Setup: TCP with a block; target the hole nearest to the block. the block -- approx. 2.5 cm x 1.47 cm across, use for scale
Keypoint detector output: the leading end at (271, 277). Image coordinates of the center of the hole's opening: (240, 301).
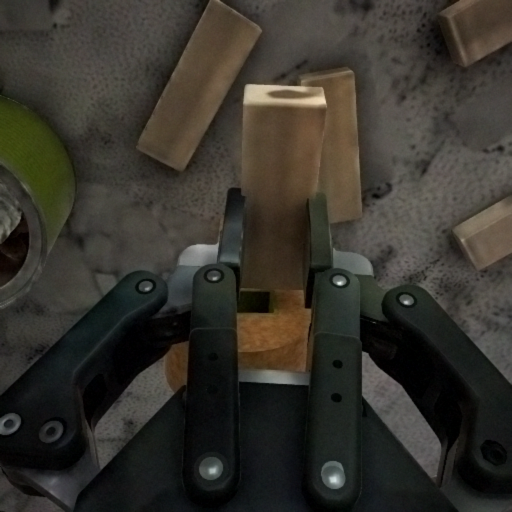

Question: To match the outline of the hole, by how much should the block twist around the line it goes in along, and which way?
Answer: Anticlockwise, 5.0°.

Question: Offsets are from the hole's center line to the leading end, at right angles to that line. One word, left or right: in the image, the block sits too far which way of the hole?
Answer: right

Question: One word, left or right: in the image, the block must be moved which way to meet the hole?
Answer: left

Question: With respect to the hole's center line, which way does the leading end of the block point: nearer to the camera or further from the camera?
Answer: further

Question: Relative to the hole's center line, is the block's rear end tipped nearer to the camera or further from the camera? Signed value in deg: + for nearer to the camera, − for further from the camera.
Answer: 11.0

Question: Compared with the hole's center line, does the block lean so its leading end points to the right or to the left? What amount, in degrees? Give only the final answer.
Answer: right, 1.2°

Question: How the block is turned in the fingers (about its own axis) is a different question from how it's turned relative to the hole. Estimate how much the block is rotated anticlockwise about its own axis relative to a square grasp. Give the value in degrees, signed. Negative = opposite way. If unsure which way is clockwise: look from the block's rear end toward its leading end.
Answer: 1.5

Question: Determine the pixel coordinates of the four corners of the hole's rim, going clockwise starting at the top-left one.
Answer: (208, 290), (270, 291), (274, 313), (209, 312)

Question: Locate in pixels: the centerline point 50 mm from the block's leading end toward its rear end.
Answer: (279, 167)

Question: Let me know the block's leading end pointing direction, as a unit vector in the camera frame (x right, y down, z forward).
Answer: [-0.04, 0.77, 0.64]

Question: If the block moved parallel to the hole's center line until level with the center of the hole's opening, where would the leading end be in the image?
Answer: (268, 303)
